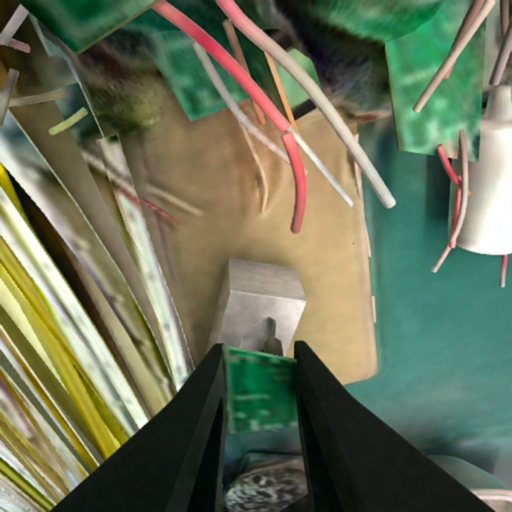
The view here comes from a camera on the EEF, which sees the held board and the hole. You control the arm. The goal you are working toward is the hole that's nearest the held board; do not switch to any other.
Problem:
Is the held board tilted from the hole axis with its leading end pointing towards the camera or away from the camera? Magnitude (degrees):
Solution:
Away, 1°
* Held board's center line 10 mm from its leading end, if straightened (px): (262, 393)
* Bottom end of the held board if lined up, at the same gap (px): (258, 378)
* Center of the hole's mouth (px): (255, 348)
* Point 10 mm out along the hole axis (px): (257, 370)
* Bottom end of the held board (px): (259, 368)
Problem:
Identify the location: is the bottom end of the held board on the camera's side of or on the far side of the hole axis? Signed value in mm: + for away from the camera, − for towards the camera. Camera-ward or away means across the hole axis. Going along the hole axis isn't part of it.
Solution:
-5
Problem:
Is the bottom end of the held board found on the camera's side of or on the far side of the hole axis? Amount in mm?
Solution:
Camera's side, 5 mm
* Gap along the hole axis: 14 mm
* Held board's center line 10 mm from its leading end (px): (262, 393)
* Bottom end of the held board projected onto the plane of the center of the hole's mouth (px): (255, 338)
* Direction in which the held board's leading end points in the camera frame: [-0.08, -0.50, 0.86]
